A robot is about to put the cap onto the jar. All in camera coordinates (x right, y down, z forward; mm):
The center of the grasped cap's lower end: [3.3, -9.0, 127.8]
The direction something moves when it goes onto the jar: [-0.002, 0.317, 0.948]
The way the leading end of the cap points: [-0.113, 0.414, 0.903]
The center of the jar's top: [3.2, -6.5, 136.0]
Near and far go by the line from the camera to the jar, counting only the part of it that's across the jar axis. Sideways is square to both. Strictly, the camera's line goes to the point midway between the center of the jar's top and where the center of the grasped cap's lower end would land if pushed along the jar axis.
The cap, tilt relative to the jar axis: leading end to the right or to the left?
Left
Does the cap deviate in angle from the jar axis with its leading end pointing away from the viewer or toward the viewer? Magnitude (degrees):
Toward, 7°
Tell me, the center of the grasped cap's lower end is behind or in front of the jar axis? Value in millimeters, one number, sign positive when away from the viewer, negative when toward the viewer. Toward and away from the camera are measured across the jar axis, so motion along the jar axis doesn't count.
-0.2
